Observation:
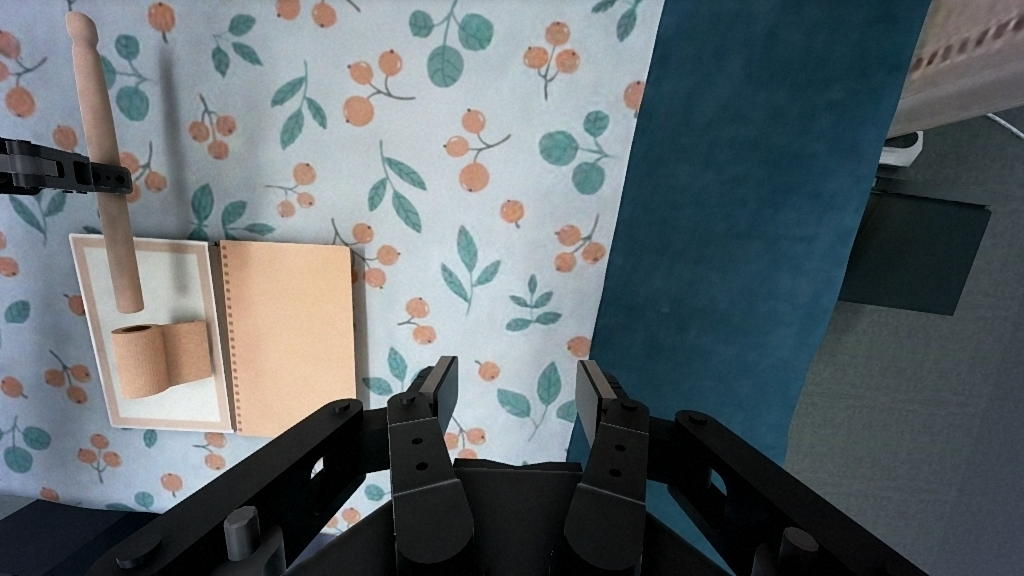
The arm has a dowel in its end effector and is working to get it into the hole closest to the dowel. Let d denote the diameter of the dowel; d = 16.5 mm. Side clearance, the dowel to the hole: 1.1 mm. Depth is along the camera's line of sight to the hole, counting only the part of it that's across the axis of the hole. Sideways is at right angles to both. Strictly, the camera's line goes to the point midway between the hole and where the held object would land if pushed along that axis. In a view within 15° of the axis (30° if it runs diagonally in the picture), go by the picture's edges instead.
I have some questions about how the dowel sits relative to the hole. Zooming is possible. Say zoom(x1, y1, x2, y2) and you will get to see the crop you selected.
zoom(90, 230, 200, 340)
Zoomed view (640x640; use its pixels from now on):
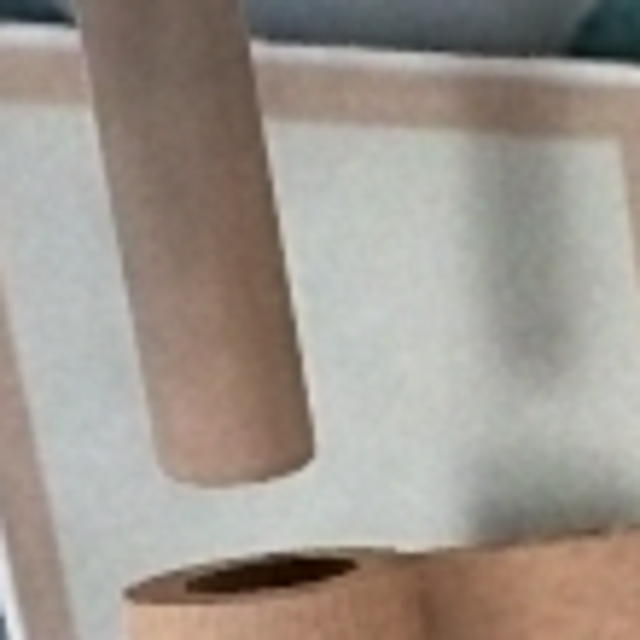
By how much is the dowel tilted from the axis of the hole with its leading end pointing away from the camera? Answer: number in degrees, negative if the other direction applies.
2
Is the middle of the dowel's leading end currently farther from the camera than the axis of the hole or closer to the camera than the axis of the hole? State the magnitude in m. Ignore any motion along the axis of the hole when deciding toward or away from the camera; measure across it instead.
Can't tell exactly from this view: somewhere between 0.0040 m closer and 0.0130 m farther. I'd look again from closer, or from another side.
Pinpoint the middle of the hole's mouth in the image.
[273, 575]
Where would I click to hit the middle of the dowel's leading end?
[243, 483]
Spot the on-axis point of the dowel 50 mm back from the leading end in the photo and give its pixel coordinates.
[187, 161]
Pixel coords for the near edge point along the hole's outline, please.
[275, 589]
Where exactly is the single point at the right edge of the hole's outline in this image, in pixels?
[360, 563]
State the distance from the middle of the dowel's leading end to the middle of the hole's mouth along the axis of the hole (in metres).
0.0154 m
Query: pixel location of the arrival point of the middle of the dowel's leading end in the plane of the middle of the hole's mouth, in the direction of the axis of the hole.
[257, 578]
